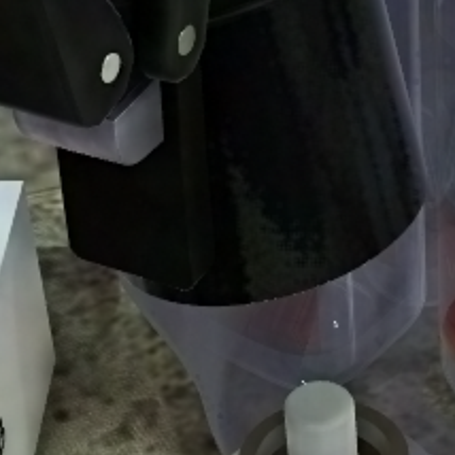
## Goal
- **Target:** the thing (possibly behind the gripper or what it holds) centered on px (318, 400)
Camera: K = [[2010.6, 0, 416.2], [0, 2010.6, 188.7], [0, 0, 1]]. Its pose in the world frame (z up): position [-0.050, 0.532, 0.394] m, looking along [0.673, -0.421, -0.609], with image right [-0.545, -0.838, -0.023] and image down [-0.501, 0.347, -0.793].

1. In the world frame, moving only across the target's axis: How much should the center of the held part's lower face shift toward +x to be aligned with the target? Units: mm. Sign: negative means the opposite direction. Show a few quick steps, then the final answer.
Move to the right ≈ 5.5 mm, along [-0.46, -0.89, 0.00]
Move away from the viewer ≈ -6.1 mm, along [0.89, -0.46, 0.00]
x: 5.5 × -0.46 + -6.1 × 0.89 = -8.0 mm
Answer: -8.0
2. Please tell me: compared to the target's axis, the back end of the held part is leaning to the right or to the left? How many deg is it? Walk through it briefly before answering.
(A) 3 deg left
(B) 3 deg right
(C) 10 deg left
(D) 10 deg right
Leading end at [269, 209]
30 mm back along its center line: [223, 48]
If it were straight, that would be at [256, 54]
The difference has a component of 33.1 px to the left
At about 6.58 px/mm, that's 33.1 / 6.58 = 5.0 mm
Its back end leans asin(5.0 / 30) = 10° that way, so its leading end points to the right
Answer: C
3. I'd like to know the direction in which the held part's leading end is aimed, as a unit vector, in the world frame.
[-0.18, -0.10, -0.98]
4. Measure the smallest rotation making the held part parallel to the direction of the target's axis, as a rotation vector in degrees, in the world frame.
[6, -10, 0]
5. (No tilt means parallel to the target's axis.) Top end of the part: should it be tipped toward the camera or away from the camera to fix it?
toward
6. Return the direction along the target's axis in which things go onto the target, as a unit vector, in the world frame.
[0.00, 0.00, -1.00]
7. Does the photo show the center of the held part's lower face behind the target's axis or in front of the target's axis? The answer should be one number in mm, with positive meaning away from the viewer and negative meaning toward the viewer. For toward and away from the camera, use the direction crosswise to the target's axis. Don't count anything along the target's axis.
+6.1
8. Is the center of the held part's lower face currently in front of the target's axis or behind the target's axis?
behind
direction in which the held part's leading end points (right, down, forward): [0.20, 0.83, 0.52]
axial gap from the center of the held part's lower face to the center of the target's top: 37.1 mm
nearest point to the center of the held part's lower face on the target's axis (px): [306, 230]
